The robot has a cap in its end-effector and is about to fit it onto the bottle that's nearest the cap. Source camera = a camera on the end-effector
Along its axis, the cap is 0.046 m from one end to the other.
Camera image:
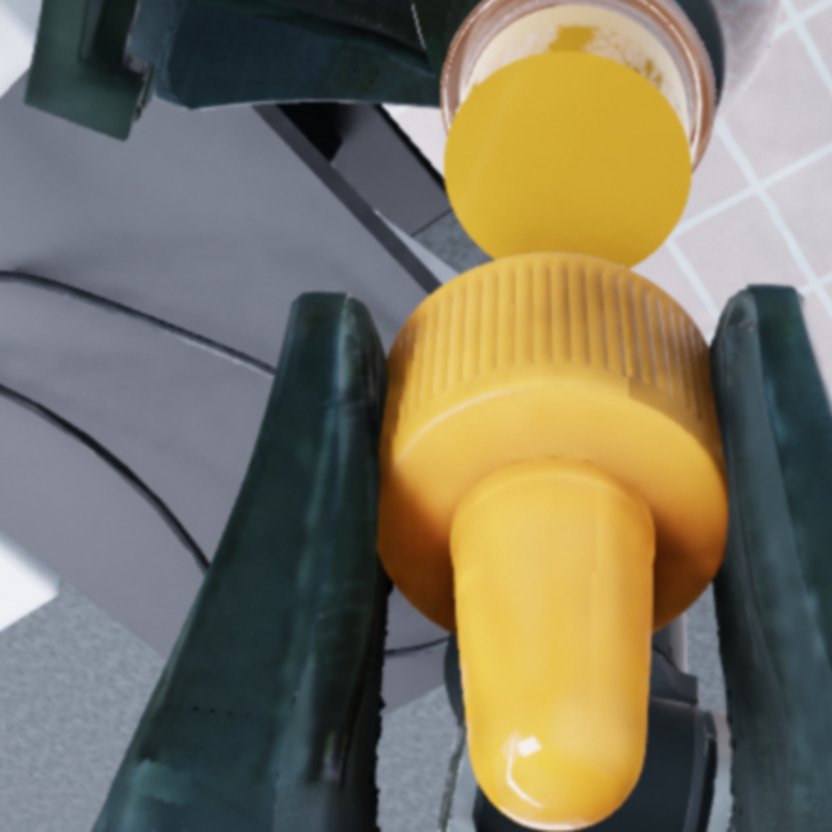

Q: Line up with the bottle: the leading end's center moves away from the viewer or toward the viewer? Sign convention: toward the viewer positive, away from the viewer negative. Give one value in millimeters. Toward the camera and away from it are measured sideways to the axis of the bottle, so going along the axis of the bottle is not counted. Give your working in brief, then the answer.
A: Leading end at (549, 398), bottle at (566, 174)
Gap along the axis ≈ 19.4 mm
Pushed straight on, it lands at (563, 298)
Its miss has a component of 123.1 px away from the viewer
Scale that way ≈ 8.55 px/mm
Offset = 123.1 / 8.55 = 14.4 mm
Answer: 14.4
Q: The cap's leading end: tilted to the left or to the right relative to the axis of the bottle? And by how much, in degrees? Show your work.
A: Leading end at (549, 398)
30 mm back along its center line: (552, 625)
If it were straight, that would be at (516, 624)
The difference has a component of 35.2 px to the right
At about 13.44 px/mm, that's 35.2 / 13.44 = 2.6 mm
Its back end leans asin(2.6 / 30) = 5° that way, so its leading end points to the left
Answer: Left, 5 deg
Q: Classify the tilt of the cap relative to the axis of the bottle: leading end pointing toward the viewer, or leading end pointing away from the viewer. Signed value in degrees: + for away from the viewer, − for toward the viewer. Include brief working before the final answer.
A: Leading end at (549, 398)
30 mm back along its center line: (552, 625)
If it were straight, that would be at (516, 624)
The difference has a component of 3.7 px toward the viewer
At about 9.63 px/mm, that's 3.7 / 9.63 = 0.4 mm
Its back end leans asin(0.4 / 30) = 1° that way, so its leading end points away from the viewer
Answer: 1
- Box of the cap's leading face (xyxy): [383, 249, 716, 526]
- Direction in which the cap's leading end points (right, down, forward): [0.00, -0.56, 0.83]
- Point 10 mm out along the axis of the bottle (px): (559, 217)
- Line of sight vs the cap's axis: 34 deg
